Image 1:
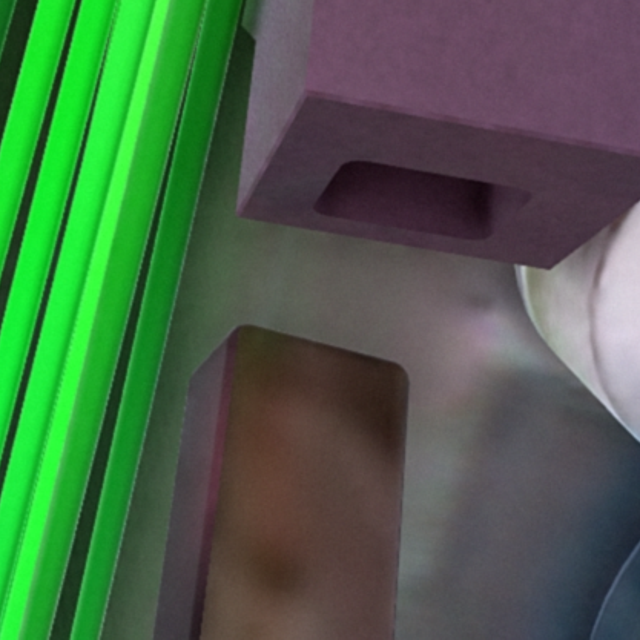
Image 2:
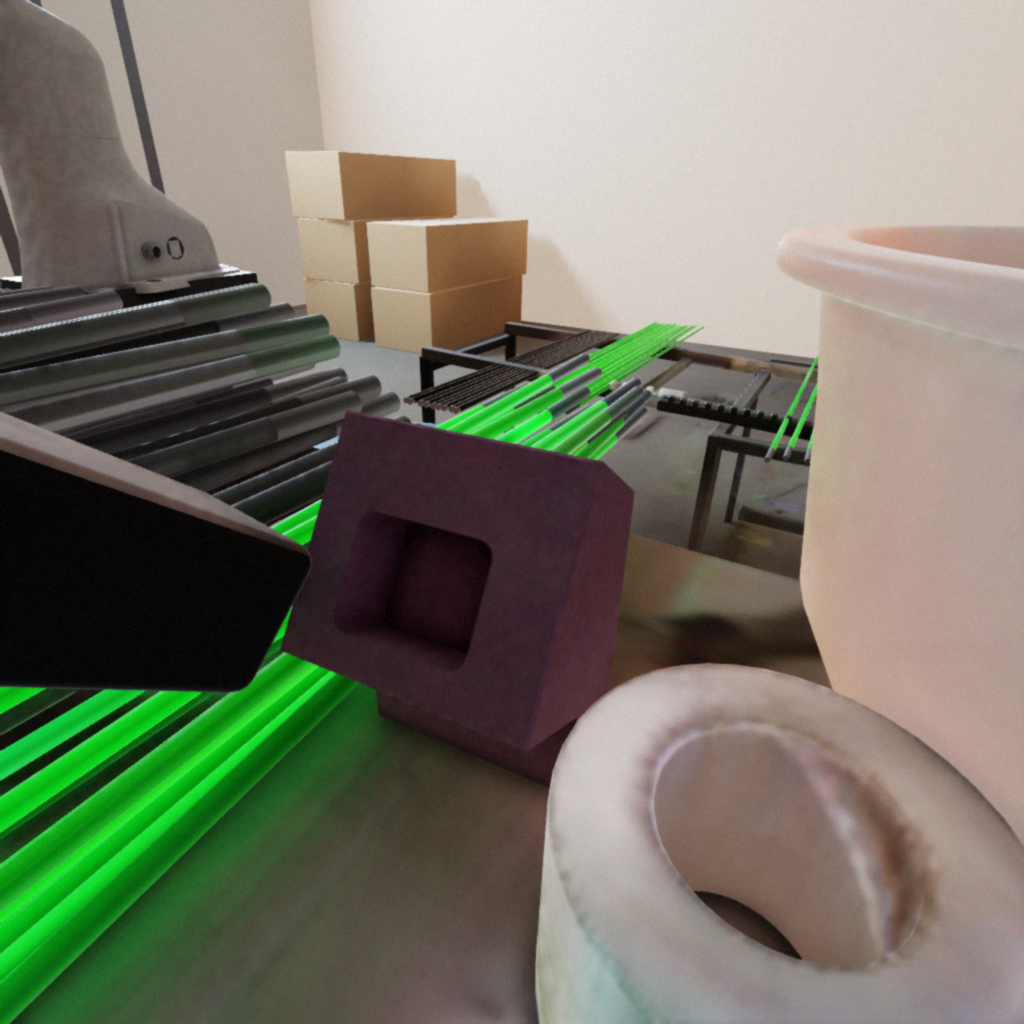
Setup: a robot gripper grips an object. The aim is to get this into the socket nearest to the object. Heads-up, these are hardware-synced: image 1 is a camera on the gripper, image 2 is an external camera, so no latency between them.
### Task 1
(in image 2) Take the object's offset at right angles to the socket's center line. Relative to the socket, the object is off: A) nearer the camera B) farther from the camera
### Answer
B
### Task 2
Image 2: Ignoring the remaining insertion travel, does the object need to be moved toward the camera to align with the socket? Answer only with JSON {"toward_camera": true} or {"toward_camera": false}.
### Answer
{"toward_camera": true}
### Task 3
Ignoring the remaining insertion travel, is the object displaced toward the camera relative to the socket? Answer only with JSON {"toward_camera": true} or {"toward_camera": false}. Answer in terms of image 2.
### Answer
{"toward_camera": false}
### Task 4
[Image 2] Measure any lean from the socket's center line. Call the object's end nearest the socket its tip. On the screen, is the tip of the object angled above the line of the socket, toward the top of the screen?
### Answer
No
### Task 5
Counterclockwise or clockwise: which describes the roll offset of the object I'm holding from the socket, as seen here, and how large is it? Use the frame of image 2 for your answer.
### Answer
Clockwise, 8.4°.
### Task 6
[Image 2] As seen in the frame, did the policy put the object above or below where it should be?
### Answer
Below
